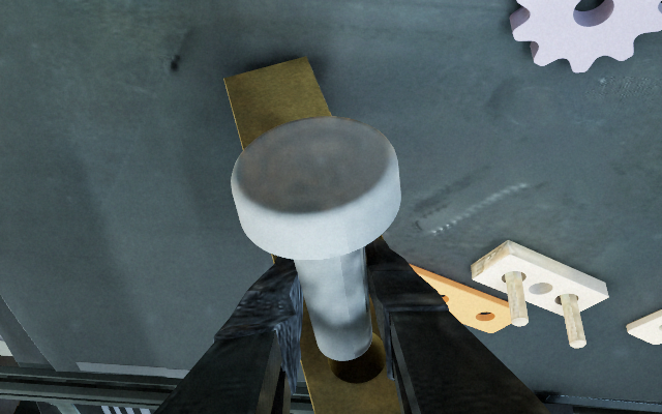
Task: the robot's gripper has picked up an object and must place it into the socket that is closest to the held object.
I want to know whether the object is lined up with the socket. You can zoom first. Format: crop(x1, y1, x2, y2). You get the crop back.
crop(200, 64, 550, 414)
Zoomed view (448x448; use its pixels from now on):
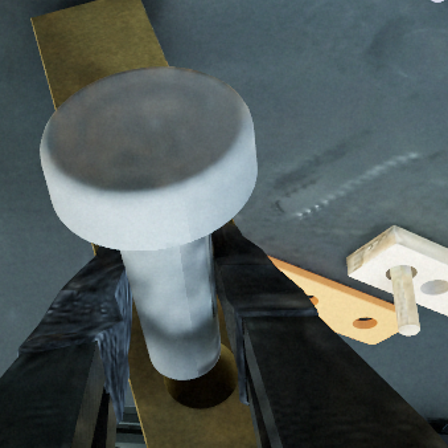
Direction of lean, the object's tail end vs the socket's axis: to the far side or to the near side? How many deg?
Far side, 9°
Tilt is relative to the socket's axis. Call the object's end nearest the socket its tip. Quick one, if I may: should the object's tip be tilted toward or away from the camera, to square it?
Away
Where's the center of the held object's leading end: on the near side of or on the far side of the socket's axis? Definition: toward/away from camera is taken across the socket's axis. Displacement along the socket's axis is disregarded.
Near side
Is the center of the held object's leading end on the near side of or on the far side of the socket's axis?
Near side
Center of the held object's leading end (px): (185, 350)
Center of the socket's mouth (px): (200, 372)
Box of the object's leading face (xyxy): [149, 321, 221, 381]
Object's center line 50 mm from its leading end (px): (149, 153)
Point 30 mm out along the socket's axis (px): (188, 299)
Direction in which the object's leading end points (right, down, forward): [0.12, 0.73, 0.67]
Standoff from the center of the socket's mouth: 15.4 mm
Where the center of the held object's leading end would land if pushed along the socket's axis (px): (192, 384)
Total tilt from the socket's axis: 9°
